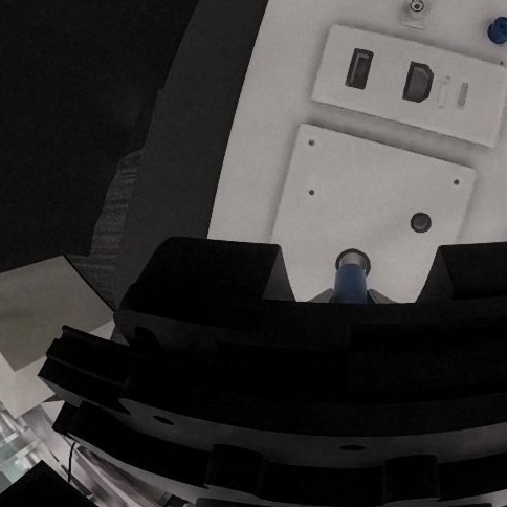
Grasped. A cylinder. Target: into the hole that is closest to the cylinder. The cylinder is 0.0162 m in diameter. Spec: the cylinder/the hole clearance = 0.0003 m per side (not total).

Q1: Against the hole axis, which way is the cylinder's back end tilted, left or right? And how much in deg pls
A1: 7° right
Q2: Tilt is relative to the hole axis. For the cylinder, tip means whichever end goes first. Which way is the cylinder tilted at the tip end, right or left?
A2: Left
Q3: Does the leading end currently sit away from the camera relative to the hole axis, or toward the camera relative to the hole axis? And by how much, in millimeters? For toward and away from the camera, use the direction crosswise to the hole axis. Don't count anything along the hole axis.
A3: 3.9 mm toward
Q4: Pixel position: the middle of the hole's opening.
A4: [353, 265]
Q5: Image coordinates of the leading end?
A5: [350, 276]
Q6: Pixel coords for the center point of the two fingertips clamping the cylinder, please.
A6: [349, 295]
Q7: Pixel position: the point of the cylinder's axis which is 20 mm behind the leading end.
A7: [350, 291]
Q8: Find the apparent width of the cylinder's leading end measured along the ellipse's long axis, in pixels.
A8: 30
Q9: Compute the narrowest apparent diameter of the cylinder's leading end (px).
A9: 27
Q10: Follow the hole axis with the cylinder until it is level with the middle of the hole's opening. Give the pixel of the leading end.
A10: [356, 260]
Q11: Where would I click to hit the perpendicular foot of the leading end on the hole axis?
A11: [346, 282]
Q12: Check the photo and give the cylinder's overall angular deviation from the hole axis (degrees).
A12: 7
